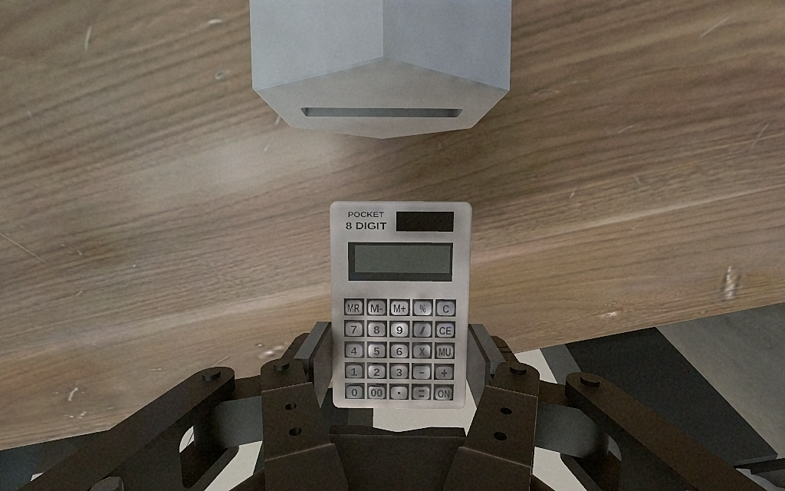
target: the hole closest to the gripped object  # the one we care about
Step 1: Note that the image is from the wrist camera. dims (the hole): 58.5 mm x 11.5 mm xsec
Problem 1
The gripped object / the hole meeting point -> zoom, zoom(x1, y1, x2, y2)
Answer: zoom(230, 10, 650, 430)
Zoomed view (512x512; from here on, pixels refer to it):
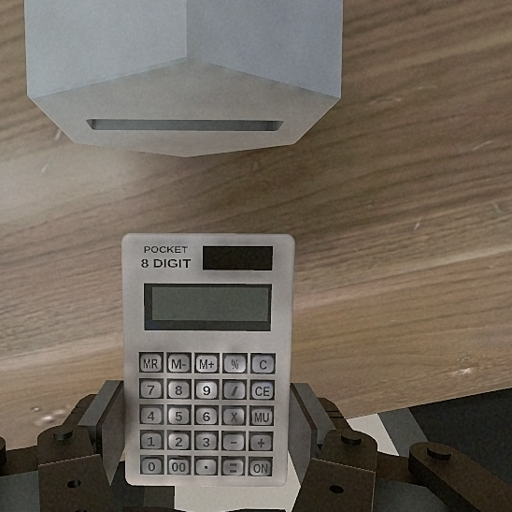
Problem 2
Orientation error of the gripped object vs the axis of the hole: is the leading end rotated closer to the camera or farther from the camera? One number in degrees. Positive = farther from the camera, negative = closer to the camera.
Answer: -2
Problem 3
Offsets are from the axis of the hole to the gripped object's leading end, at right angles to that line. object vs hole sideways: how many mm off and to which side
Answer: 7.0 mm, right
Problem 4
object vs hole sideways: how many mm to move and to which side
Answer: 7.0 mm, left
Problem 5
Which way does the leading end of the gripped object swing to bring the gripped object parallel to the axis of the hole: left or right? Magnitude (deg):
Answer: 0°
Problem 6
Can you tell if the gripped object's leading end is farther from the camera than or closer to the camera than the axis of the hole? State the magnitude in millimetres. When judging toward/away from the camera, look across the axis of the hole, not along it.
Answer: farther, 5.6 mm
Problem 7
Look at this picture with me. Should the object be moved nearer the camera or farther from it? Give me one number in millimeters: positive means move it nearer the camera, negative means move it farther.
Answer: +5.6 mm
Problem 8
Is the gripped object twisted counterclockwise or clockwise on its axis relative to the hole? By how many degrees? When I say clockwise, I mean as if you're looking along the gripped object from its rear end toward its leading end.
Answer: counterclockwise, 3°
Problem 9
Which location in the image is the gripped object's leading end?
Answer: (208, 233)
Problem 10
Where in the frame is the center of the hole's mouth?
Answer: (185, 125)
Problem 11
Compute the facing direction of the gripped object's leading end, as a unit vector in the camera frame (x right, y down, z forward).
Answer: [0.00, -0.99, -0.12]
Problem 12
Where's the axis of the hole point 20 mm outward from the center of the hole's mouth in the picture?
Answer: (185, 192)
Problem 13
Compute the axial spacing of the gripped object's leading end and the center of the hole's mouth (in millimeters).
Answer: 32.4 mm
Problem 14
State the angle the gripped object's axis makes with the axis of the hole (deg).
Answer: 2°
